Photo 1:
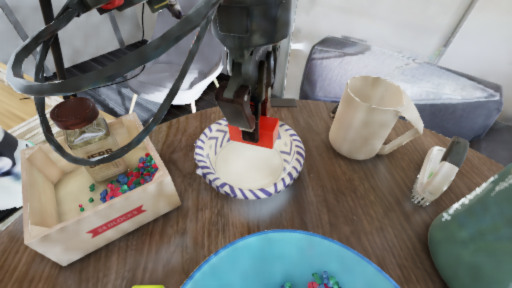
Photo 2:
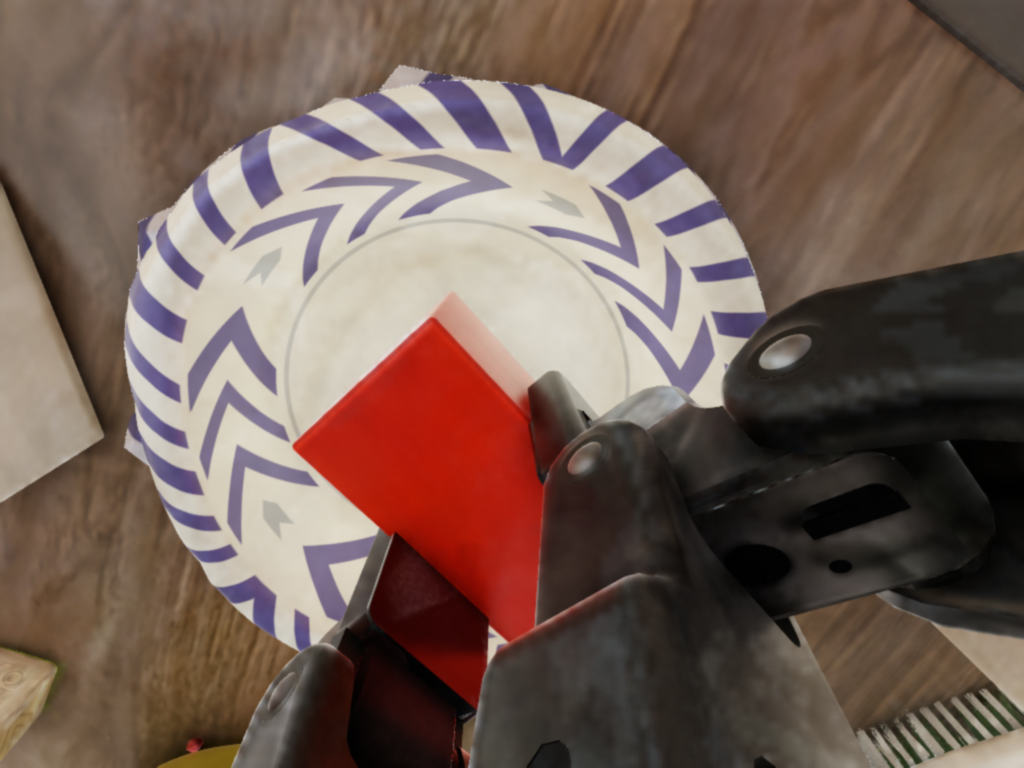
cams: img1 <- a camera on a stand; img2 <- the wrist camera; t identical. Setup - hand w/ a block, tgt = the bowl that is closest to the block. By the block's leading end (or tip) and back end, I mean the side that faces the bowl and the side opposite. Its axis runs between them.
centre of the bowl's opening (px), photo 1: (250, 147)
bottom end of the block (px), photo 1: (254, 137)
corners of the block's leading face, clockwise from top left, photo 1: (237, 127), (278, 135), (272, 149), (229, 140)
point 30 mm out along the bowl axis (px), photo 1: (251, 132)
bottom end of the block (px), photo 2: (500, 443)
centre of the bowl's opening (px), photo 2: (463, 447)
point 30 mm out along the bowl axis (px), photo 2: (456, 527)
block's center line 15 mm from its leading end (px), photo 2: (501, 477)
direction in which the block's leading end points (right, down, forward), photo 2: [-0.03, -0.29, 0.96]
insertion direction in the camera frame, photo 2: [-0.05, -0.35, 0.93]
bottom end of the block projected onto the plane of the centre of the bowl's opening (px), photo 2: (499, 423)
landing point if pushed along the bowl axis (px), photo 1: (253, 142)
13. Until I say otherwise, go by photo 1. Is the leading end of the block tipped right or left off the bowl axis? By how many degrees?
3 deg right
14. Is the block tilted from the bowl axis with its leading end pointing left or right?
right
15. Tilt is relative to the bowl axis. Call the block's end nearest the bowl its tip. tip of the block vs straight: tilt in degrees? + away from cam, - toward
-2°
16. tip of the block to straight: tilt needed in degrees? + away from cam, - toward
+2°
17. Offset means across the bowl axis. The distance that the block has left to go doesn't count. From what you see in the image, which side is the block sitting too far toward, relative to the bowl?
The right
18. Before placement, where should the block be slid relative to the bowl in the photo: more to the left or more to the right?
It should be slid more to the left.
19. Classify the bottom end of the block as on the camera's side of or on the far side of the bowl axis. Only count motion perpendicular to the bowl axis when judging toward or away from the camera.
far side
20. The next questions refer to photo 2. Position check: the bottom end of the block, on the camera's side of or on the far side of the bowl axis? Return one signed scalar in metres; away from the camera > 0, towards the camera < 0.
-0.006
